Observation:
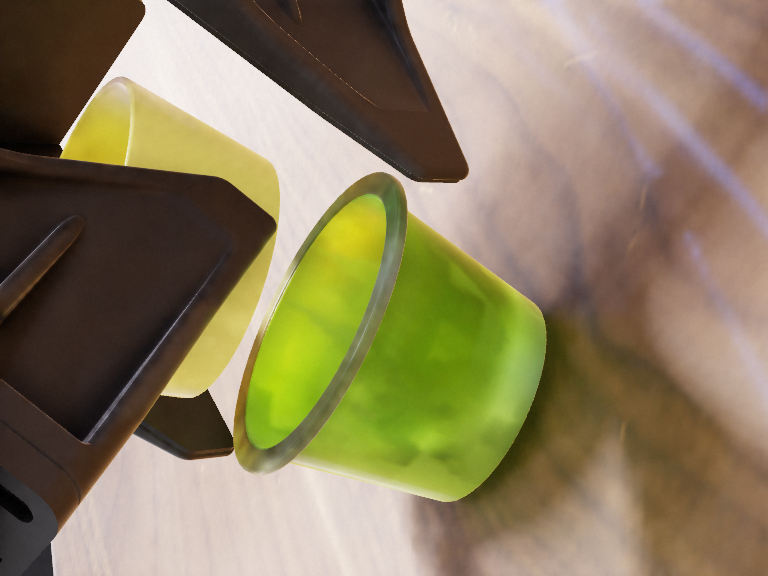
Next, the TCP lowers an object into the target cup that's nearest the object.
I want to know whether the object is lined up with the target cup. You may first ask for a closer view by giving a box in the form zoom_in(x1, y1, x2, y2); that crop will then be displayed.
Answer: zoom_in(60, 116, 520, 576)
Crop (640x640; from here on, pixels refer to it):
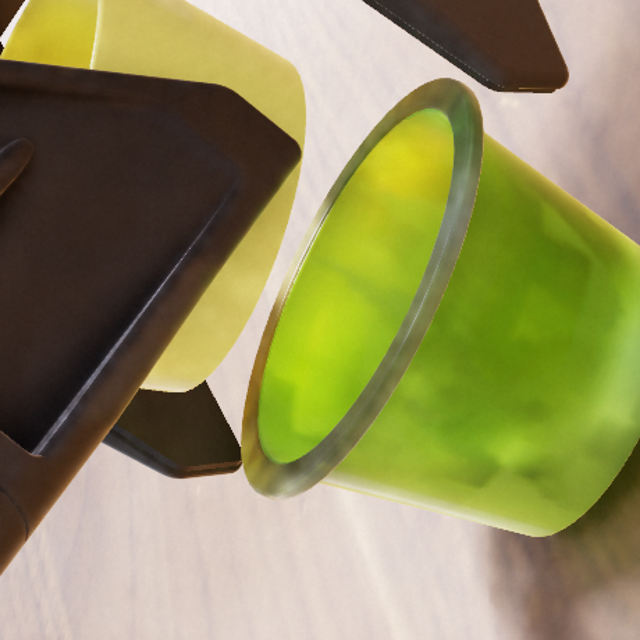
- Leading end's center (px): [228, 225]
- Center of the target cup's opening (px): [350, 283]
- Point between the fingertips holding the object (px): [162, 233]
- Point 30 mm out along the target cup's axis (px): [133, 181]
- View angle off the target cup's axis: 73 deg
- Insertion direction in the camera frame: [0.85, 0.41, 0.32]
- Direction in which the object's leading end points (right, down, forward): [0.87, 0.30, 0.38]
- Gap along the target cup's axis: 17 mm
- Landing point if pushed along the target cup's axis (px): [349, 282]
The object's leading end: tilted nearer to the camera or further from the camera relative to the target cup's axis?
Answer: Further
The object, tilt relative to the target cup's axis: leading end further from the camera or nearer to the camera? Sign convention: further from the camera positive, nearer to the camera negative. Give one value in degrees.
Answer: 3
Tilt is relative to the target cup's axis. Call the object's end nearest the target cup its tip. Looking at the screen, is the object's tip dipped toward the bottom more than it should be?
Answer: No
